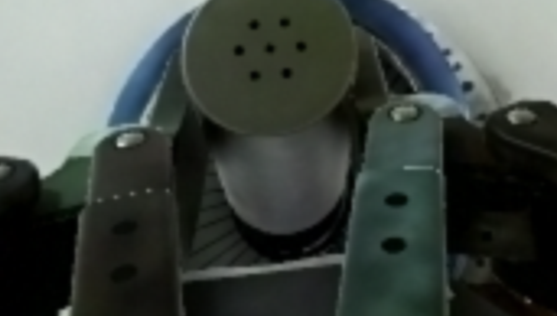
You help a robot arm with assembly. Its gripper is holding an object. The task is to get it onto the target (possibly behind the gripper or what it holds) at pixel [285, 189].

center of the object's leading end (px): (285, 167)
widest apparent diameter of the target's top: 125 px
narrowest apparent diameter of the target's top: 111 px
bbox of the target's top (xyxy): [230, 129, 342, 253]
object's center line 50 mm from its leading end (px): (276, 101)
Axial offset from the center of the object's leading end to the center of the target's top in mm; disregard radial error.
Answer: Can't tell exactly at this size: about 0 to 25 mm. A closer look would settle it.
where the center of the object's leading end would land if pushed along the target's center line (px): (289, 169)
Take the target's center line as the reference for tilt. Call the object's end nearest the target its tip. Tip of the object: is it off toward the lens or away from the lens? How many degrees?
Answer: Away from the lens, 8°
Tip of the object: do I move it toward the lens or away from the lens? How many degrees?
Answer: Toward the lens, 8°
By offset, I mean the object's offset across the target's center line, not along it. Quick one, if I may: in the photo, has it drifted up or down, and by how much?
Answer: Up, 4.7 mm
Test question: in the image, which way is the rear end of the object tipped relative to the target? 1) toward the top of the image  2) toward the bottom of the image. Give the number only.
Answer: 1
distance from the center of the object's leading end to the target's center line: 4.8 mm
